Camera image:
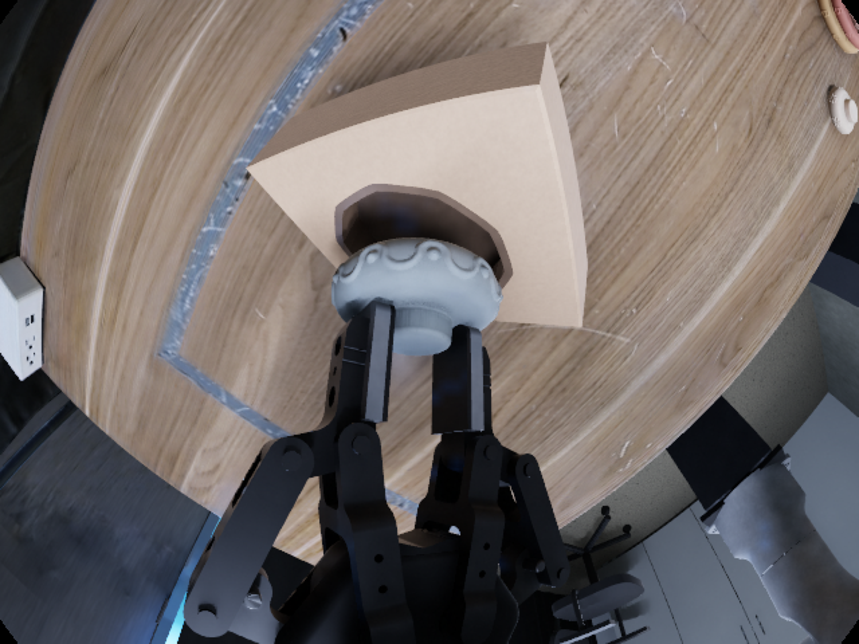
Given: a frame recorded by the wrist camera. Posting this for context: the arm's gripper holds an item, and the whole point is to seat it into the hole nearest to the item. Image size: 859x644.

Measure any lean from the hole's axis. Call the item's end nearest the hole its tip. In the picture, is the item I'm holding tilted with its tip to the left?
Yes
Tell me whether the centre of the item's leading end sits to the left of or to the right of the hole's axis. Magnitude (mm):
3 mm right
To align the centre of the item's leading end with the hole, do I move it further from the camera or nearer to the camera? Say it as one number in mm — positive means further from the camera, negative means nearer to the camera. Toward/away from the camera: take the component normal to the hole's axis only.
0
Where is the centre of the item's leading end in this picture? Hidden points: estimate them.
(417, 279)
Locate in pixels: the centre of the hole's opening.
(418, 254)
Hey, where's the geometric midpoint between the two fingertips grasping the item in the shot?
(416, 340)
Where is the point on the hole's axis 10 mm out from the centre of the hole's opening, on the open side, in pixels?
(410, 275)
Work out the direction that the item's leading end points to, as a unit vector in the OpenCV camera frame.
[0.02, -0.91, 0.40]
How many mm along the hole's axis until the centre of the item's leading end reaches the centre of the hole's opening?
10 mm
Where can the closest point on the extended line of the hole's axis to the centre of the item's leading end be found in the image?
(410, 276)
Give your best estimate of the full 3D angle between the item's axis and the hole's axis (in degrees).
16.1
